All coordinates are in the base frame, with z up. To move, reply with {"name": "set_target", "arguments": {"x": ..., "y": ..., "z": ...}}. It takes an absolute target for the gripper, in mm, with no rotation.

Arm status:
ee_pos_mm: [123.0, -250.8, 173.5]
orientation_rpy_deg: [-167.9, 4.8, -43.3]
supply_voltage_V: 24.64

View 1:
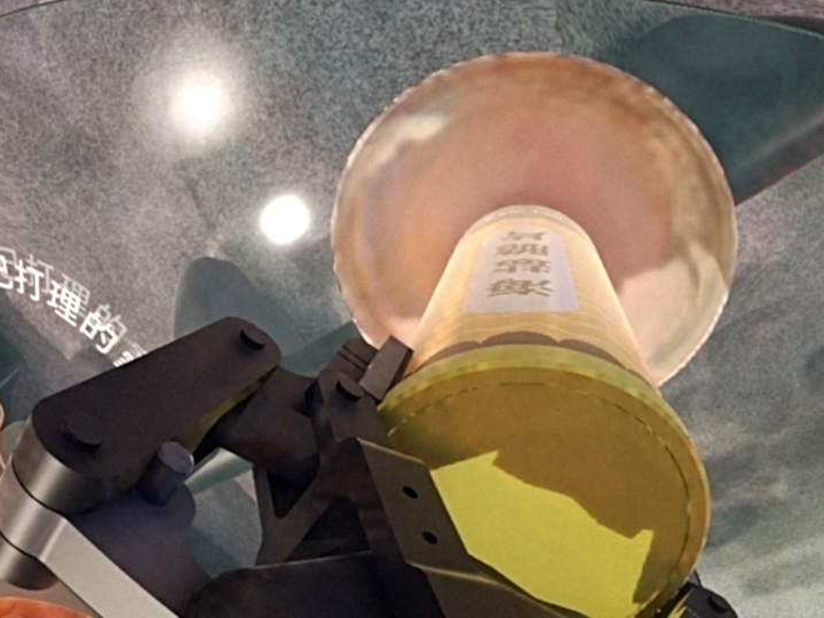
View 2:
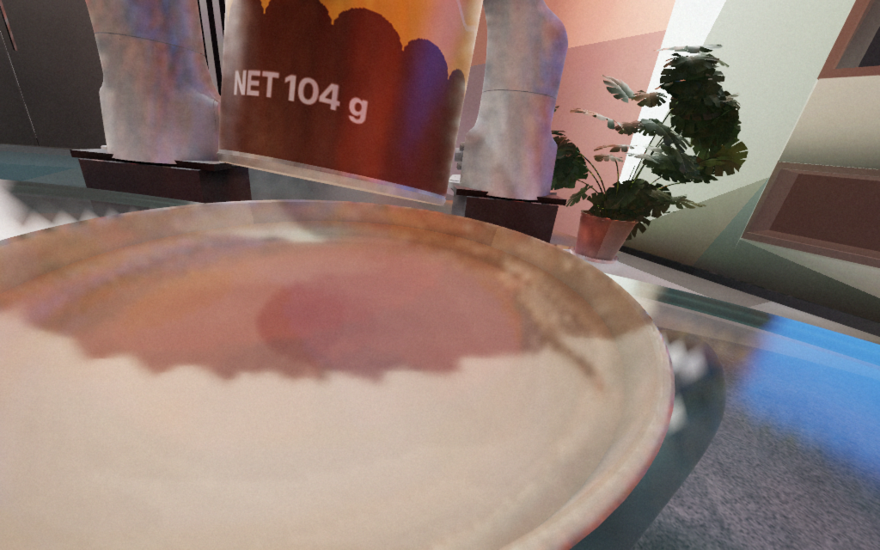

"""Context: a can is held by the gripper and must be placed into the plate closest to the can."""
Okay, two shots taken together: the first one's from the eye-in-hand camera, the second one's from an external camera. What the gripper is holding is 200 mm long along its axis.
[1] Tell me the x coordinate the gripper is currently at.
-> 123.0
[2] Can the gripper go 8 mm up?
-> {"name": "set_target", "arguments": {"x": 123.0, "y": -250.8, "z": 181.5}}
